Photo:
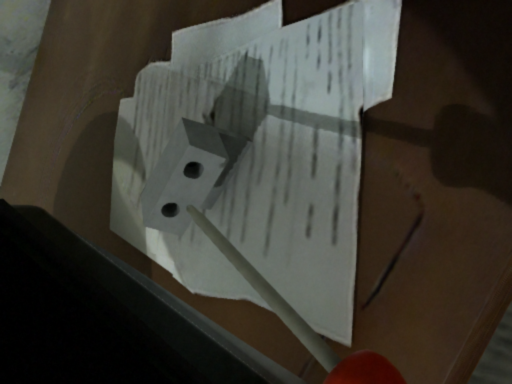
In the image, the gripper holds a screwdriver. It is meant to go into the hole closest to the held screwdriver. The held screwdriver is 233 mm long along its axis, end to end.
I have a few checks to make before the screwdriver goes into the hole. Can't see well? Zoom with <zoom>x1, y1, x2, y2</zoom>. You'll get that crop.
<zoom>110, 140, 220, 250</zoom>
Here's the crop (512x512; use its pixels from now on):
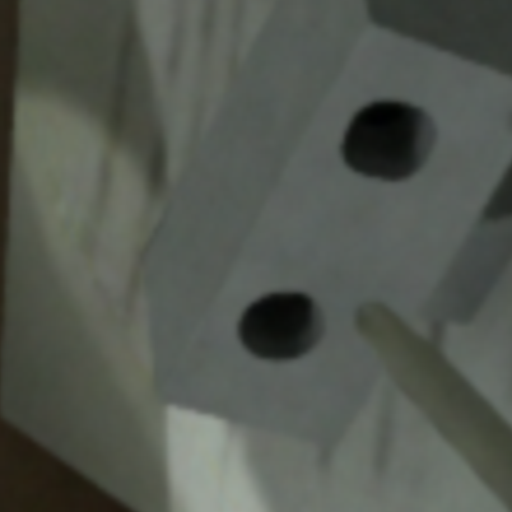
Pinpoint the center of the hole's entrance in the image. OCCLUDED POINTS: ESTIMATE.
[389, 140]
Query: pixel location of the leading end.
[361, 306]
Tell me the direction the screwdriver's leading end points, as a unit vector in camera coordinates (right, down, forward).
[-0.50, -0.39, 0.77]
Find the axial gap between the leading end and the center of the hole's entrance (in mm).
24.9 mm
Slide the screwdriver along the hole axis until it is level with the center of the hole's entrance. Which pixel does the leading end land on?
[331, 181]
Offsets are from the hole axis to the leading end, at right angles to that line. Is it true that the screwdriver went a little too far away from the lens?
Yes
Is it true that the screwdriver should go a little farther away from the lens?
No
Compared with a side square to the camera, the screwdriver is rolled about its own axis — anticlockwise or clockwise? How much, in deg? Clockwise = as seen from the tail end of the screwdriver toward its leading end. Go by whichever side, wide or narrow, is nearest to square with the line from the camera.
Hard to tell from this view: probably between 6.0° clockwise and 24.0° anticlockwise. A closer look or another angle would help.
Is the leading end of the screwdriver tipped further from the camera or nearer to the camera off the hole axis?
further
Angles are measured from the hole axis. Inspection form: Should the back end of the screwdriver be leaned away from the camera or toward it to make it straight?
The back end should be leaned 6.5° away from the camera.
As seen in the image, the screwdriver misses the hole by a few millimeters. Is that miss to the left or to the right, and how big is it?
To the left, 7.9 mm
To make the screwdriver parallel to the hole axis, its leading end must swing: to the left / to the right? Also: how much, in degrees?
right, 16.2°
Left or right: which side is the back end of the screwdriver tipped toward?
Right
